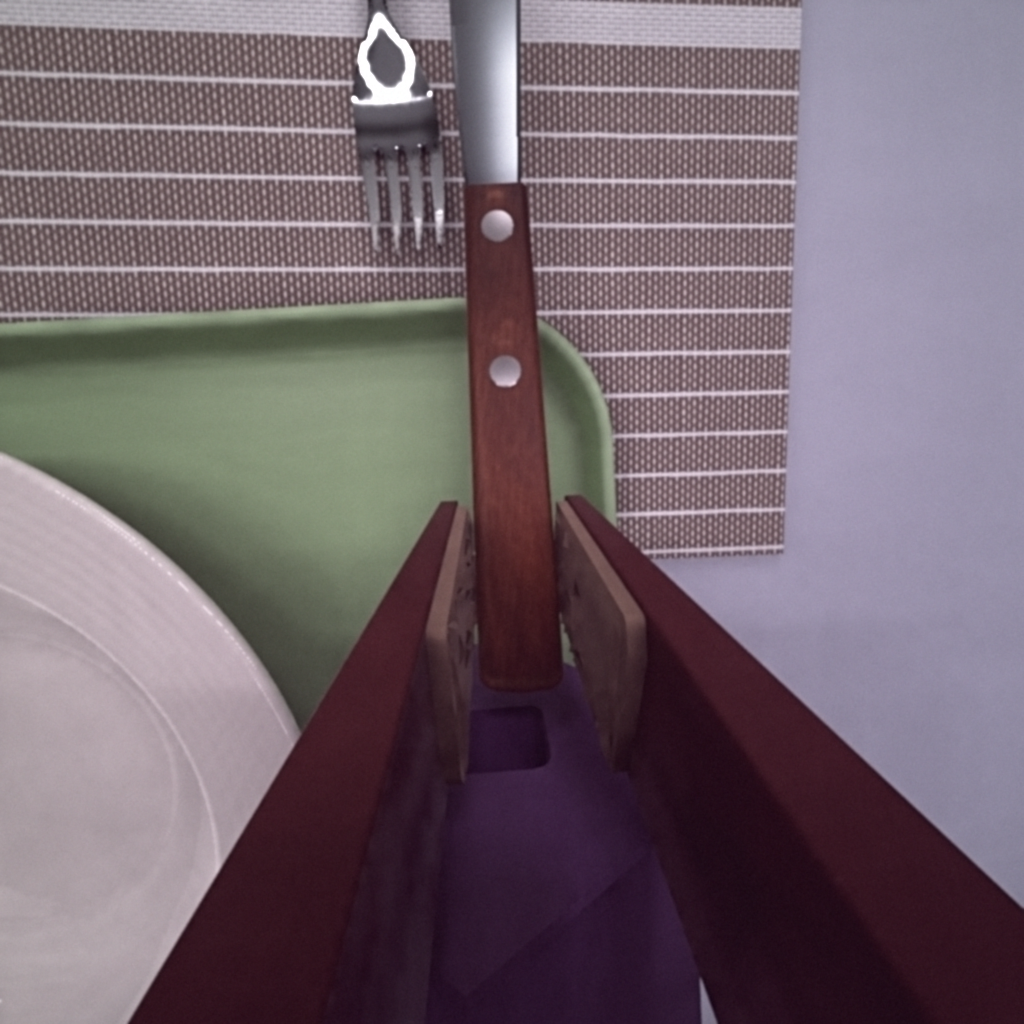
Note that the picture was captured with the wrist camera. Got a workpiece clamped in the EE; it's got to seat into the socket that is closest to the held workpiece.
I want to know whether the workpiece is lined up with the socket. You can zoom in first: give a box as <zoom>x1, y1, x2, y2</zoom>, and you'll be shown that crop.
<zoom>240, 400, 750, 910</zoom>
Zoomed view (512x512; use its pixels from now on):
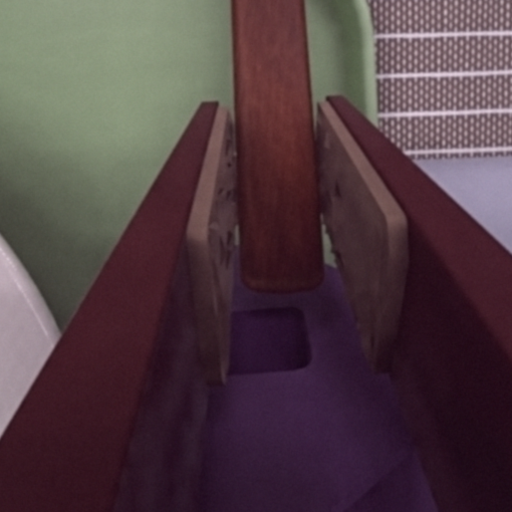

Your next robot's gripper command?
Tilt the workpiece's back end 5 degrees towards the camera, pivoting on its leading end. Move the workpiece 8 mm left and 5 mm towards the camera. Then guide it straight in.

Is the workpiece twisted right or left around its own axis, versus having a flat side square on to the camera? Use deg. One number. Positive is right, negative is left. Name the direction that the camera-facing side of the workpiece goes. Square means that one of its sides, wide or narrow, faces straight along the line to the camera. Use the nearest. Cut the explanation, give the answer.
-1
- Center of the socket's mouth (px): [249, 338]
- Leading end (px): [283, 286]
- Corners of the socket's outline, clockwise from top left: [198, 313], [305, 305], [314, 369], [177, 379]
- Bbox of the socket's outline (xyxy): [177, 305, 314, 379]
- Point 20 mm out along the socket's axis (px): [239, 237]
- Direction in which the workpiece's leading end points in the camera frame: [0.05, 1.00, 0.00]
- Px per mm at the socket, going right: 5.3
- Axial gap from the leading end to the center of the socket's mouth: 6 mm
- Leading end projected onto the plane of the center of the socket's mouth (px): [285, 316]
